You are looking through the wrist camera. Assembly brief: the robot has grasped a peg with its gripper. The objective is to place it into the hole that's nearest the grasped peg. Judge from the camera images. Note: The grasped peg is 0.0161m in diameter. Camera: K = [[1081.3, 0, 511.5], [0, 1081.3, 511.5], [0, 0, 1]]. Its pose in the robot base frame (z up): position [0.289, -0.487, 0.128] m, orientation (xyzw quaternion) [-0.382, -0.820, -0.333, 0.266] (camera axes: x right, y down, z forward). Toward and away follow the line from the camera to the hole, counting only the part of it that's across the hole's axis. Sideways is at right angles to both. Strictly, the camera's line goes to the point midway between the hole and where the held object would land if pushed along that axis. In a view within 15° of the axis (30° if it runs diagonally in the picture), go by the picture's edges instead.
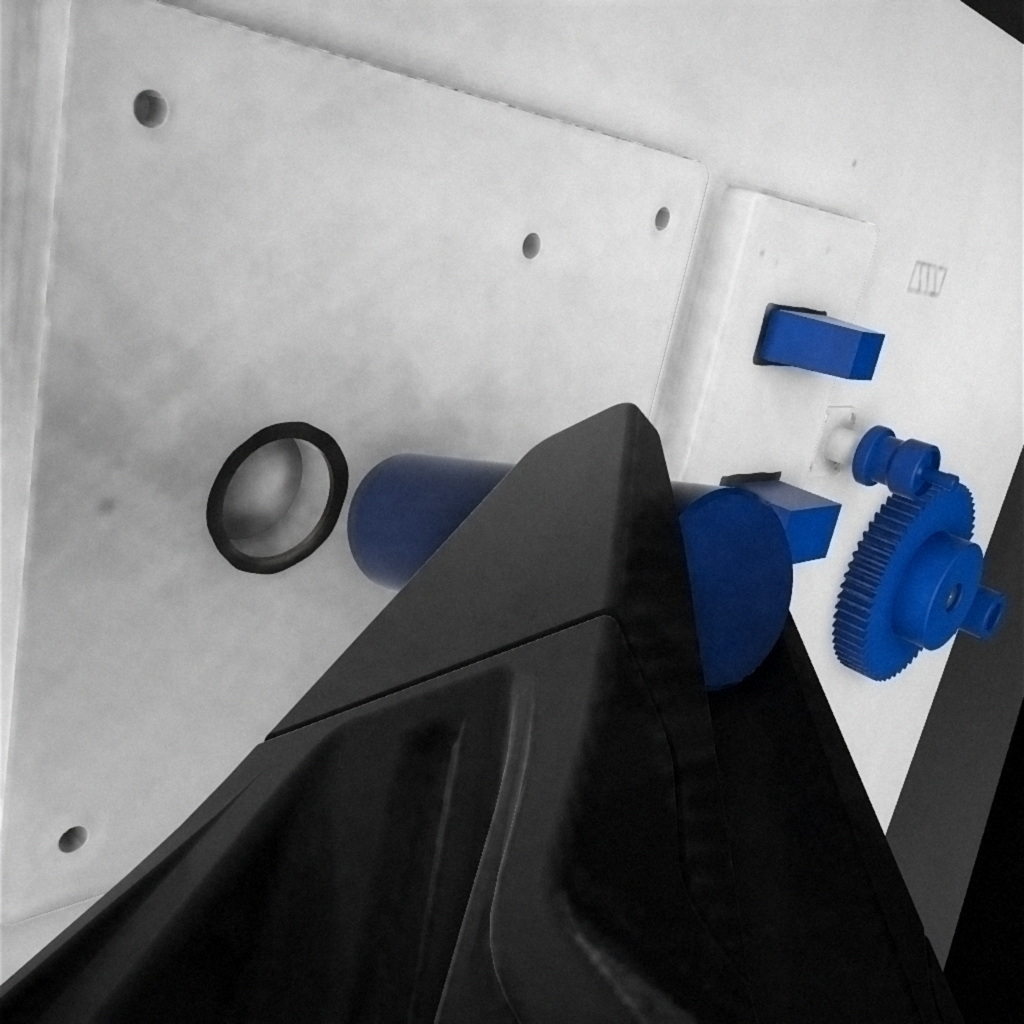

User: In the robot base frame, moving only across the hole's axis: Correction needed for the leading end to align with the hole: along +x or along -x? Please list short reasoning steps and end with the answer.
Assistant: Move toward the bottom of the picture ≈ 5.5 mm, along [0.99, 0.14, 0.00]
Move to the far side ≈ 3.8 mm, along [-0.14, 0.99, 0.00]
x: 5.5 × 0.99 + 3.8 × -0.14 = 4.9 mm
Answer: +x
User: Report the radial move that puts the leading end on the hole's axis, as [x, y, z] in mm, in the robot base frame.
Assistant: [4.9, 4.6, 0.0]
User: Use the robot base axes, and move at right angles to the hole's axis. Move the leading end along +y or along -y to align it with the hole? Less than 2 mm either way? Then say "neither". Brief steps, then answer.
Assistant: Move toward the bottom of the picture ≈ 5.5 mm, along [0.99, 0.14, 0.00]
Move to the far side ≈ 3.8 mm, along [-0.14, 0.99, 0.00]
y: 5.5 × 0.14 + 3.8 × 0.99 = 4.5 mm
Answer: +y
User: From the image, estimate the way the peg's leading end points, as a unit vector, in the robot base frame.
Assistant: [0.11, 0.29, -0.95]
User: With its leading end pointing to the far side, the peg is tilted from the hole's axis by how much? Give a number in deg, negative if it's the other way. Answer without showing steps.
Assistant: 16
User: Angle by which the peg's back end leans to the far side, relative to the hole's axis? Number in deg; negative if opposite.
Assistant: -16
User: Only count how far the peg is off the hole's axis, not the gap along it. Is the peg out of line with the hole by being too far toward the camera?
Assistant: Yes
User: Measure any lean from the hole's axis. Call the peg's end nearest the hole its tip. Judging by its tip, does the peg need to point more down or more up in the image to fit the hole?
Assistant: up
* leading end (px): (408, 522)
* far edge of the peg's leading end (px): (459, 550)
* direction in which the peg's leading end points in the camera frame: [-0.59, -0.10, 0.80]
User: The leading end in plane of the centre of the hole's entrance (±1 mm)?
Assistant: no
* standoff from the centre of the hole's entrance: 26.1 mm
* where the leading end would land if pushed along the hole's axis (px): (281, 452)
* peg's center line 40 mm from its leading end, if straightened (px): (683, 674)
